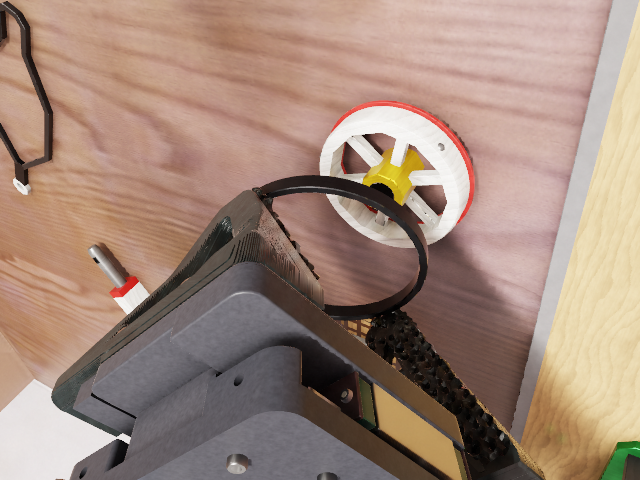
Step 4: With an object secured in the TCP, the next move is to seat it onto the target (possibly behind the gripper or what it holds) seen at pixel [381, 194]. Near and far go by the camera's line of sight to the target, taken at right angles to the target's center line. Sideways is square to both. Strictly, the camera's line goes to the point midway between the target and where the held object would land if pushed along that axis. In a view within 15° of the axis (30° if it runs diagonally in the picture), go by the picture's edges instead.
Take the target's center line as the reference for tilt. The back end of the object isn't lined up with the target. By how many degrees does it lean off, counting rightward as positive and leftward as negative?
+19°

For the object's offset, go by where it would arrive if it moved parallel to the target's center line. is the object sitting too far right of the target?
no

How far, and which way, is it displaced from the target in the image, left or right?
3 mm left

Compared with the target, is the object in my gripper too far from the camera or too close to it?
It's too close to the camera.

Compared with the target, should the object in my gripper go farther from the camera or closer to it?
It should go farther from the camera.
